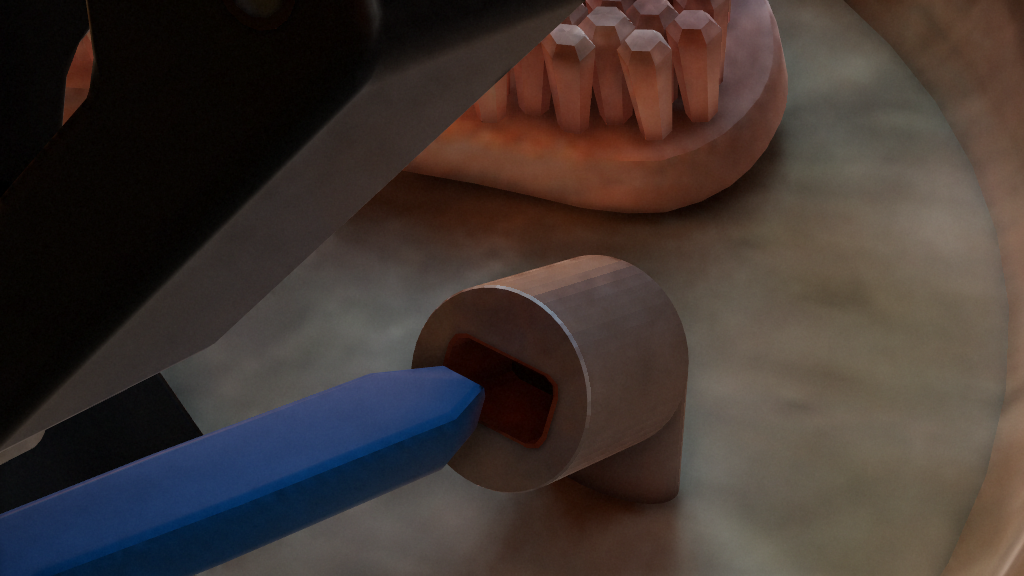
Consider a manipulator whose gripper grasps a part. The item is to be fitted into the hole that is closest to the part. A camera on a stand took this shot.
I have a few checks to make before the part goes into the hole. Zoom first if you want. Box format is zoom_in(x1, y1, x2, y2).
zoom_in(180, 106, 650, 576)
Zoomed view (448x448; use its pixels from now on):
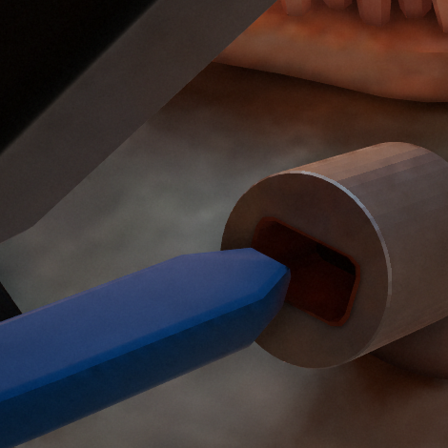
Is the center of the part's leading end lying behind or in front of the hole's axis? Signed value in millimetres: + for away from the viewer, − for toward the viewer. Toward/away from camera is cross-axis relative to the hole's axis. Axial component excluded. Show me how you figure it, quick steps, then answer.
Leading end at (265, 280), hole at (302, 271)
Gap along the axis ≈ 2.6 mm
Pushed straight in, it lands at (274, 276)
Its miss has a component of 27.4 px away from the viewer
Scale that way ≈ 5.47 px/mm
Offset = 27.4 / 5.47 = 5.0 mm
Answer: 5.0
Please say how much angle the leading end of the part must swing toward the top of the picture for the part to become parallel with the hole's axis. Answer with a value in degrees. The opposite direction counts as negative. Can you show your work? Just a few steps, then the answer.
Leading end at (265, 280)
50 mm back along its center line: (50, 366)
If it were straight, that would be at (49, 359)
The difference has a component of 7.1 px toward the bottom of the picture
At about 7.83 px/mm, that's 7.1 / 7.83 = 0.9 mm
Its rear end leans asin(0.9 / 50) = 1° that way, so its leading end points toward the top of the picture
Answer: -1
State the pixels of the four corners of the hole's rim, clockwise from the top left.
(263, 215), (360, 263), (341, 328), (246, 278)
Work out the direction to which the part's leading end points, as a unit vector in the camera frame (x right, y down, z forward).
[0.53, -0.18, 0.83]
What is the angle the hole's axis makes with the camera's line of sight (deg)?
35
